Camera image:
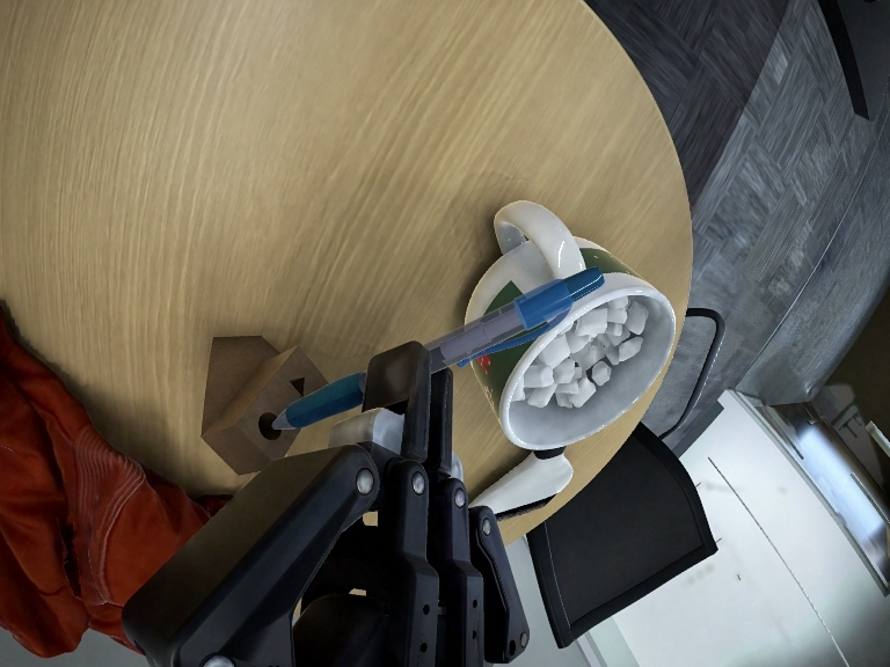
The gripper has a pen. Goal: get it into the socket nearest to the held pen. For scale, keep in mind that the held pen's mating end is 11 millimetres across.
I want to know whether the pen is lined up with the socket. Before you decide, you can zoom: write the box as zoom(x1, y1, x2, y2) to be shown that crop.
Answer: zoom(210, 370, 330, 490)
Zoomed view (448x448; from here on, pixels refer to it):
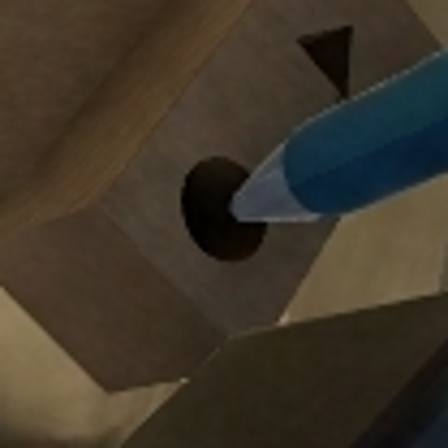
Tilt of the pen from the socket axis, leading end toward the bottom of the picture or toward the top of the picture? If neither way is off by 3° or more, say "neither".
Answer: Down
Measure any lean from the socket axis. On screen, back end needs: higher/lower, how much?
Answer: Lower, 3.9°
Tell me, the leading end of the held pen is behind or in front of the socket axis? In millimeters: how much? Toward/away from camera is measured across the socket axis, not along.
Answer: 4.3 mm in front
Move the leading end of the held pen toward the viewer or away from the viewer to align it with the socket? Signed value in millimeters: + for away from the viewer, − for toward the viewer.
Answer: +4.3
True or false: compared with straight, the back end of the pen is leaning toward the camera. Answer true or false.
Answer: false
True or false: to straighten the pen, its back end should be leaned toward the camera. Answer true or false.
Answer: true
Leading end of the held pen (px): (234, 211)
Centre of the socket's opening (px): (224, 209)
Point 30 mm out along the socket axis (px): (388, 155)
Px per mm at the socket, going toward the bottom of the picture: 8.6
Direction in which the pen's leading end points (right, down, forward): [-0.85, 0.40, 0.34]
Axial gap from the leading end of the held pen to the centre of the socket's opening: 7.2 mm
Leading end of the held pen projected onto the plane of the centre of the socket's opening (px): (199, 222)
